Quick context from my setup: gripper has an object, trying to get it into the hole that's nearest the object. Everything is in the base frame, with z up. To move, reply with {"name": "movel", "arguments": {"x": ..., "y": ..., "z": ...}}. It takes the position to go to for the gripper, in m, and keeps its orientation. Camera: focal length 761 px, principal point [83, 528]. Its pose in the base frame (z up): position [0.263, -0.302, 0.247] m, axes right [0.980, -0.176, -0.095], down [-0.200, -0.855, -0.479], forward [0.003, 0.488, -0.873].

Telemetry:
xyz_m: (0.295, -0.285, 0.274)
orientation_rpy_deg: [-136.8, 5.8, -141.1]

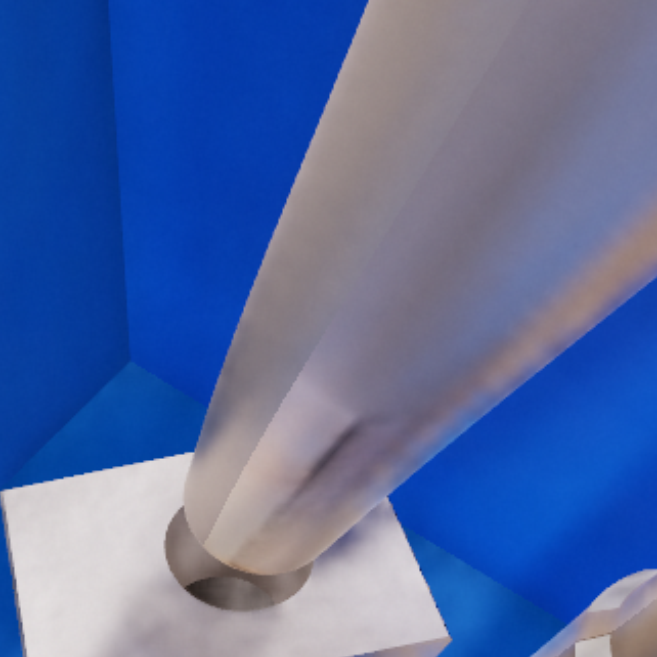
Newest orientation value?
[-136.8, 5.8, -141.1]

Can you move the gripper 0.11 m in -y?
{"name": "movel", "arguments": {"x": 0.295, "y": -0.395, "z": 0.274}}
